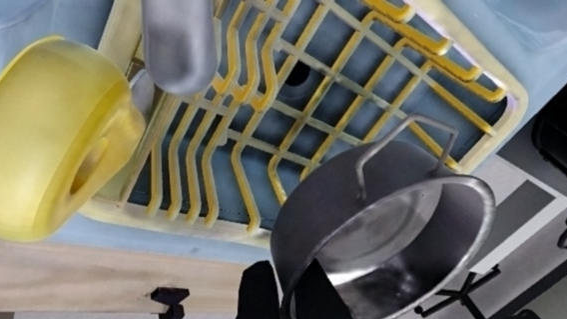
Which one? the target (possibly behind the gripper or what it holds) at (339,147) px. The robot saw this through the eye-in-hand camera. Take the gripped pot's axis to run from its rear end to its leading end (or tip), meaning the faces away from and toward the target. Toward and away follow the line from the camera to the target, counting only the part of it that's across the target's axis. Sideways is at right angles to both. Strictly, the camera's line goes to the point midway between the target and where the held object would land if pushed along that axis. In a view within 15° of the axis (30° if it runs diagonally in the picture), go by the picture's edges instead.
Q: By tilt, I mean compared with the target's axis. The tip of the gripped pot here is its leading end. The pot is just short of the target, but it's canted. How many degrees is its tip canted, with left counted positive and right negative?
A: +3°

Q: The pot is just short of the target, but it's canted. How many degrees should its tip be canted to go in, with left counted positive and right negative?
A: -3°

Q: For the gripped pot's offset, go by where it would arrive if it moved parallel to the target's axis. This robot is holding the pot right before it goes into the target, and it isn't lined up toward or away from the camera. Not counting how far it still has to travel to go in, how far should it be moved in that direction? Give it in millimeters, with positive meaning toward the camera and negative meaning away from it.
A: +25 mm

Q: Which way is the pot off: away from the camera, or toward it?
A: away

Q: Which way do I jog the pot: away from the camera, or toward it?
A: toward

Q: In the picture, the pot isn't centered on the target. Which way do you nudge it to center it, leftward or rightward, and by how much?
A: Rightward, 11 mm

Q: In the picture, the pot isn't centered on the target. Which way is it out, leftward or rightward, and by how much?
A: Leftward, 11 mm
